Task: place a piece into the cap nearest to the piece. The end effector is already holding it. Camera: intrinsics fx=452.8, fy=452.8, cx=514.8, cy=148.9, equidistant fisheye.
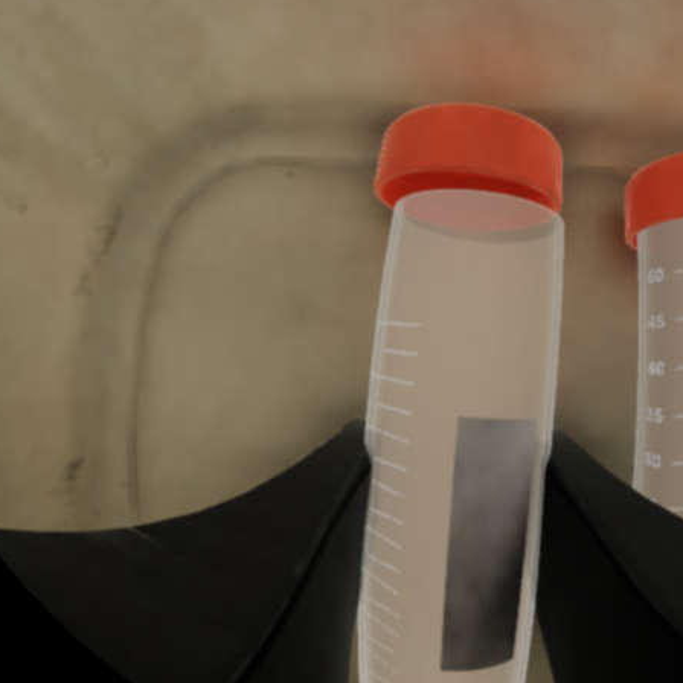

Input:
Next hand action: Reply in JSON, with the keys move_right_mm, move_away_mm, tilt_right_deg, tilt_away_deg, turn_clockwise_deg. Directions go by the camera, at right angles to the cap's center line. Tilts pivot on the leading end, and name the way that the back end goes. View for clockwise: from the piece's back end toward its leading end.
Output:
{"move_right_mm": -2.5, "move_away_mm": 3.3, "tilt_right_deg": 1, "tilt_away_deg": 1, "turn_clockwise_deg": 0}
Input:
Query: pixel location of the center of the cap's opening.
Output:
(466, 205)
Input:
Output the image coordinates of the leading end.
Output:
(478, 221)
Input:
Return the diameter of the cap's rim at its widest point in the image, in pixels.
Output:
174
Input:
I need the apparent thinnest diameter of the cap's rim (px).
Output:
55
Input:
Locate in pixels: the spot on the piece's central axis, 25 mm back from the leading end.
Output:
(464, 365)
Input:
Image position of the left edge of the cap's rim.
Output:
(381, 195)
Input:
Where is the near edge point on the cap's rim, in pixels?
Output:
(468, 171)
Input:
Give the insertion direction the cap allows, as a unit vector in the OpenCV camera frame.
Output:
[0.06, -0.90, 0.44]
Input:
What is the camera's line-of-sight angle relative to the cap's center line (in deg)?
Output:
72
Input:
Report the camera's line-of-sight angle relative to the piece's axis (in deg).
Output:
72
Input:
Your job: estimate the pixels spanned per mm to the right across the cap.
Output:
5.4
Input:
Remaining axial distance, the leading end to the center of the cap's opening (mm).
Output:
3.9 mm
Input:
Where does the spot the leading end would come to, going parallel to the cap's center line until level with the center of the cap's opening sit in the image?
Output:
(480, 200)
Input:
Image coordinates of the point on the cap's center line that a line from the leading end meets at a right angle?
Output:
(464, 225)
